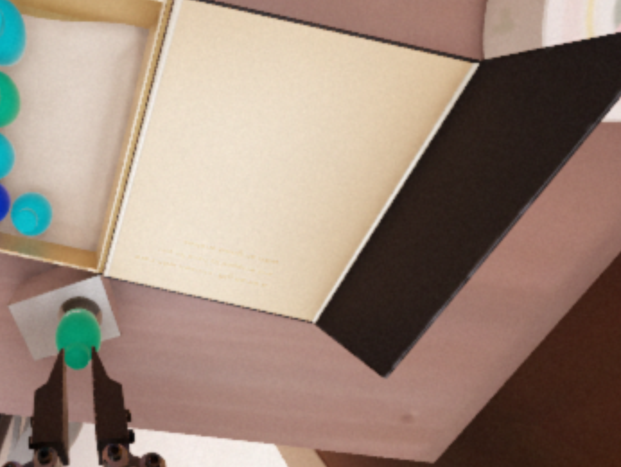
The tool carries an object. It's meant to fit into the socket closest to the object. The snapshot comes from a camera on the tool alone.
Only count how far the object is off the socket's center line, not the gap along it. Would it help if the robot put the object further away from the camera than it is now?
Yes

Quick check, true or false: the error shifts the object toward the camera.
True

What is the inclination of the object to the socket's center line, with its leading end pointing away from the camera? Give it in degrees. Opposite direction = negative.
1
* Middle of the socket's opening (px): (79, 317)
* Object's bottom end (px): (79, 324)
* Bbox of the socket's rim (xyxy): [57, 296, 102, 336]
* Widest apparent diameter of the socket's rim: 45 px
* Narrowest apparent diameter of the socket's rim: 40 px
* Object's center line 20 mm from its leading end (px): (78, 340)

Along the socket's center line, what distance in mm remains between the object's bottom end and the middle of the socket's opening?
Hard to tell at this size: probably 1 to 25 mm. A closer look would settle it.
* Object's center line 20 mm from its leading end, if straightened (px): (77, 340)
